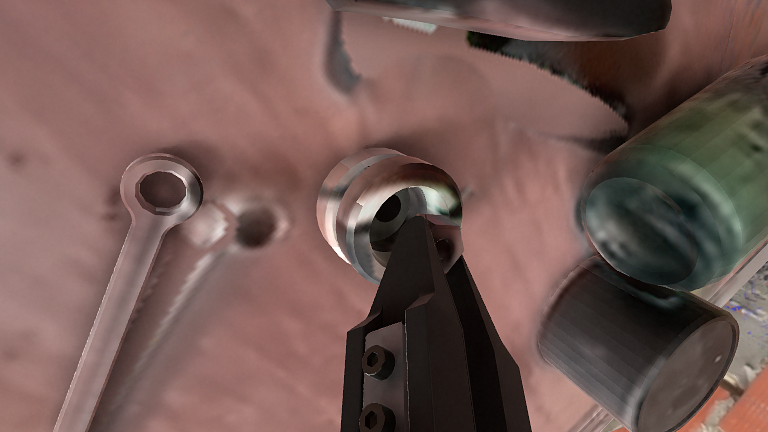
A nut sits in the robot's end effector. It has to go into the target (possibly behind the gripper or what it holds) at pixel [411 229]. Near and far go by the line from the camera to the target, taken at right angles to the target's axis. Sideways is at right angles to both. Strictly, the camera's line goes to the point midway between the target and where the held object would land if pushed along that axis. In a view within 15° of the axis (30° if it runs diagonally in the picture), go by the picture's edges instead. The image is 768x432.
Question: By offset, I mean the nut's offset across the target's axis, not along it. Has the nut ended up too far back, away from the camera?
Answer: Yes
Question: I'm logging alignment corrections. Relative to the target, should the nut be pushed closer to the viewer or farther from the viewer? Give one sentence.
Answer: It should be pushed closer to the viewer.
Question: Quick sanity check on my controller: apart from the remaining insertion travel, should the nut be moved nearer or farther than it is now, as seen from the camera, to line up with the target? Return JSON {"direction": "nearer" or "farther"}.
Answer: {"direction": "nearer"}
